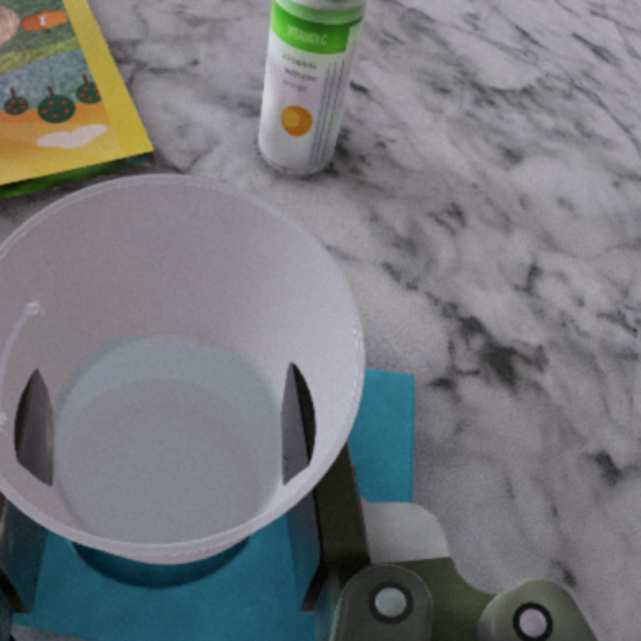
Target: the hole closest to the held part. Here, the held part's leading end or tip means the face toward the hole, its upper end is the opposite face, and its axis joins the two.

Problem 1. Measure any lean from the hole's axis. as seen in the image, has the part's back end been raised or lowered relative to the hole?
it's been lowered.

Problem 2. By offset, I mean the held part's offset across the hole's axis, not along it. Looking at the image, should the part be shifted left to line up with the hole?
Yes

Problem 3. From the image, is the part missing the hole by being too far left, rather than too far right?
No

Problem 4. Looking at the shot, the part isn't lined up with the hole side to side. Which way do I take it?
Left
